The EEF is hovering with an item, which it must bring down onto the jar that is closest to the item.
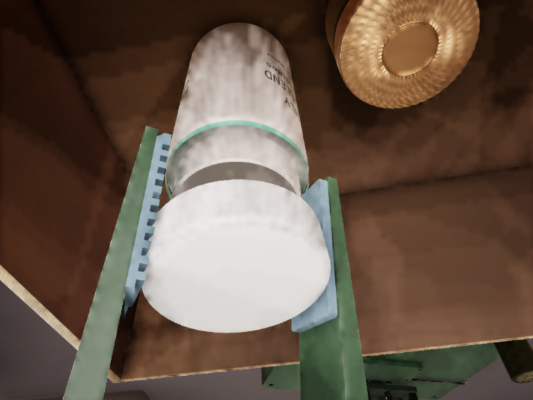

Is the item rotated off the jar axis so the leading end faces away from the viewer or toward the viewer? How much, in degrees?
away, 1°

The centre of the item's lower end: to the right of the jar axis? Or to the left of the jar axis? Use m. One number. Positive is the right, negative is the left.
-0.0004

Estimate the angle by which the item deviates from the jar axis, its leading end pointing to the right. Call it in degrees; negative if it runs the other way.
-4

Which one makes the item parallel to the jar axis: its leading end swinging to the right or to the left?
right

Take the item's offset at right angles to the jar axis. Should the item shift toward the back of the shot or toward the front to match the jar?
Toward the back

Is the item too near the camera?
Yes

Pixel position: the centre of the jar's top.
[237, 210]

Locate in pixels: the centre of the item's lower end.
[235, 242]

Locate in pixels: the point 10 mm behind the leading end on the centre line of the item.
[237, 269]

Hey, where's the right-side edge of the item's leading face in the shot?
[318, 239]

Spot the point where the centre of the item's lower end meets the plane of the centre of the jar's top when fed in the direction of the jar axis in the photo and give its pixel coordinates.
[236, 206]

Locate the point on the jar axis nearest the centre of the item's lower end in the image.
[236, 246]
